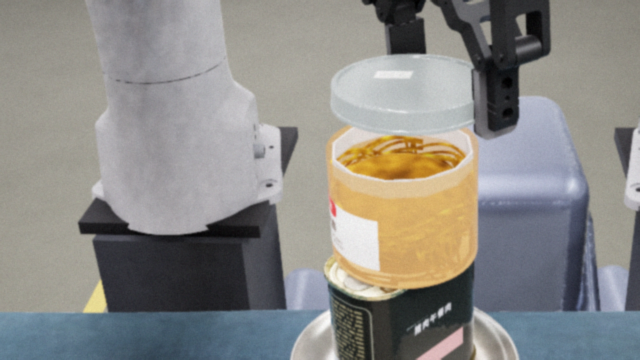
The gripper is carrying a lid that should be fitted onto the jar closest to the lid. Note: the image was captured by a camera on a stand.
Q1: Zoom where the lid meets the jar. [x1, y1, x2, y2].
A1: [290, 0, 560, 270]
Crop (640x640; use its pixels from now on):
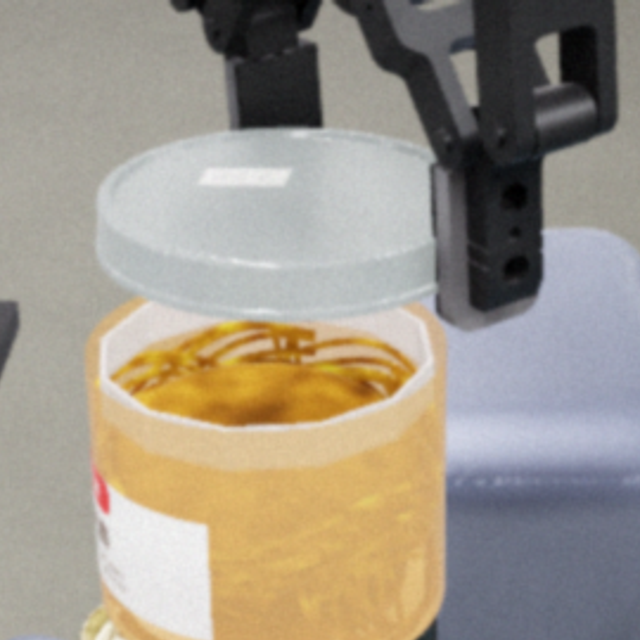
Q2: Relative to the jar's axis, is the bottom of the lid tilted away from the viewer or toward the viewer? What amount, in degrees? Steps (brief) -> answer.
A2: If it were straight, the lid would be seen about 66° from end-on
It's seen about 67° from end-on
Its top leans 67 - 66 = 1° away from the viewer, so its bottom points toward the viewer
Final answer: toward, 1°
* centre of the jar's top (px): (263, 348)
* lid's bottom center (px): (285, 244)
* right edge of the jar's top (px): (433, 343)
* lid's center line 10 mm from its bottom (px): (285, 202)
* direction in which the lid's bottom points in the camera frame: [0.04, 0.89, 0.46]
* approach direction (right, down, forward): [0.07, 0.87, 0.48]
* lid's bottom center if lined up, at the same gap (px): (261, 248)
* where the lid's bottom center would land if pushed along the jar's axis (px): (287, 344)
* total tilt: 2°
